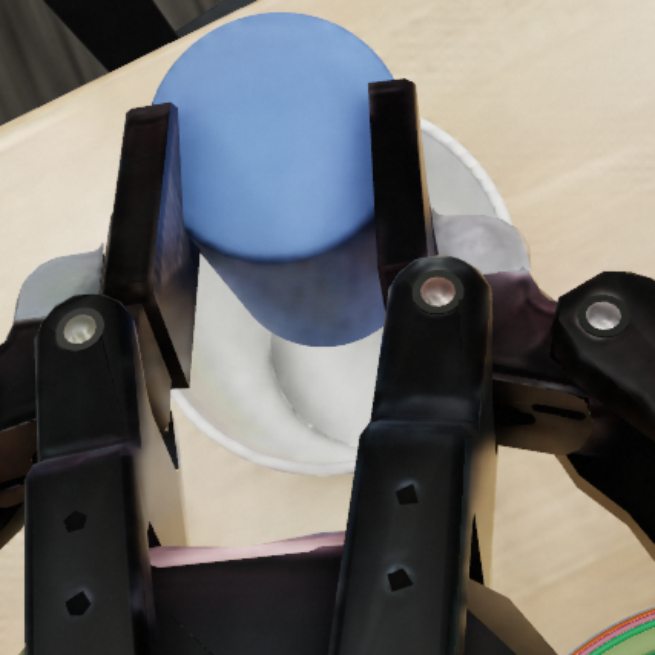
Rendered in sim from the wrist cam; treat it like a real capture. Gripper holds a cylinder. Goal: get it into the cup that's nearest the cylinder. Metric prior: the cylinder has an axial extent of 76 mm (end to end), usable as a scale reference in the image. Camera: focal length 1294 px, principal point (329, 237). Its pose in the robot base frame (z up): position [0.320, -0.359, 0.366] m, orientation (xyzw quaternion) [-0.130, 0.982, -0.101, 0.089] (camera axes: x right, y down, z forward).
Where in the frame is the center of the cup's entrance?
(325, 280)

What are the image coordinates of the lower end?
(325, 253)

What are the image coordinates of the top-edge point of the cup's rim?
(326, 106)

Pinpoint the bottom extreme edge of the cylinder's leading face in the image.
(324, 348)

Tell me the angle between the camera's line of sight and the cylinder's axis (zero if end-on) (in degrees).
14.4

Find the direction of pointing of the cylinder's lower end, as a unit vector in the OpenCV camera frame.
[0.09, 0.24, 0.97]

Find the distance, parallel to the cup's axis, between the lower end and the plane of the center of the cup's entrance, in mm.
Unclear from nearly end-on: about 0 to 16 mm. A side view would help.

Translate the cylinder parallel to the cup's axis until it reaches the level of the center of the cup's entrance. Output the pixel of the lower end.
(330, 260)

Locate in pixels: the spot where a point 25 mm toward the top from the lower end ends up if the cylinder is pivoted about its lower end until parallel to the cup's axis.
(304, 225)

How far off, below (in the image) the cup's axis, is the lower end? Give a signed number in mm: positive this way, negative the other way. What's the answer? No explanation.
-4

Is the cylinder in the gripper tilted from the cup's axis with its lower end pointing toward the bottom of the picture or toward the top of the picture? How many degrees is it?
1.1° down

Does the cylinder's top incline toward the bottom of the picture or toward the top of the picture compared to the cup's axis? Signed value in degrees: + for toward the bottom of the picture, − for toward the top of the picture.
-1.1

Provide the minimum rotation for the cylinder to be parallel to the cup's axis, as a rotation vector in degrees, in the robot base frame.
[-2, 3, 0]

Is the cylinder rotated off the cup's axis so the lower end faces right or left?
Left

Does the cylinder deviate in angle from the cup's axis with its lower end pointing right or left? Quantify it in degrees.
3.2° left

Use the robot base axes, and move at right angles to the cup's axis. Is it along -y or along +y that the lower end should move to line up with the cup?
+y

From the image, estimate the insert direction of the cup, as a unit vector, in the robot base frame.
[0.00, 0.00, -1.00]
